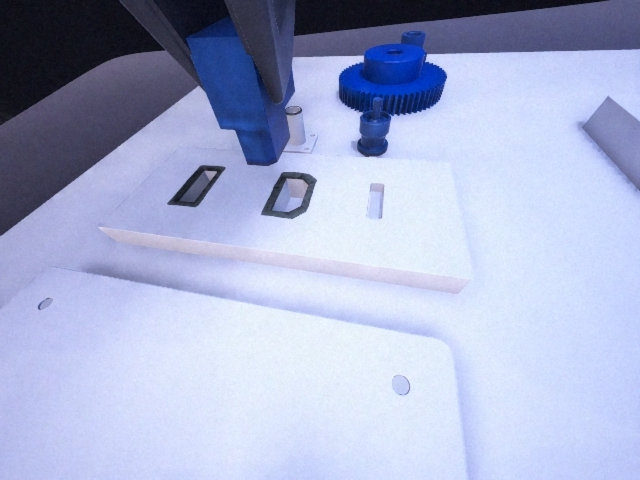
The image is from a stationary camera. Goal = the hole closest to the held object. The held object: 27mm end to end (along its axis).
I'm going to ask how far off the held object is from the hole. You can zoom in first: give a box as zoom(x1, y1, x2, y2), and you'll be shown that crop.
zoom(160, 0, 400, 240)
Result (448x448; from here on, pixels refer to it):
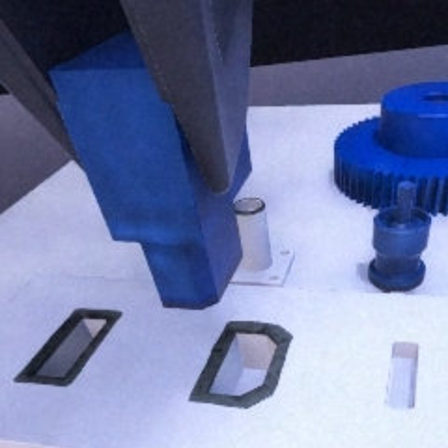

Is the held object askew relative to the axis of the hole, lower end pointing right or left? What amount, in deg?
0°

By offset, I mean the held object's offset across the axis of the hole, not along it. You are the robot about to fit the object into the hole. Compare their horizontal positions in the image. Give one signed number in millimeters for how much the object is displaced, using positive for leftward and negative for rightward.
+3.0 mm

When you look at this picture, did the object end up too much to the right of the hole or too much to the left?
left
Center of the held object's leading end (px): (207, 276)
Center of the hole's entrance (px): (245, 360)
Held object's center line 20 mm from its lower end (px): (167, 119)
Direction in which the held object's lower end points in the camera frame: [0.06, 0.60, 0.80]
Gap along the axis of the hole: 17.9 mm
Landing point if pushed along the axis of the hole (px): (230, 365)
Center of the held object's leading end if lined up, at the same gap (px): (226, 271)
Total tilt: 1°
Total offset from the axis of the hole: 3.0 mm
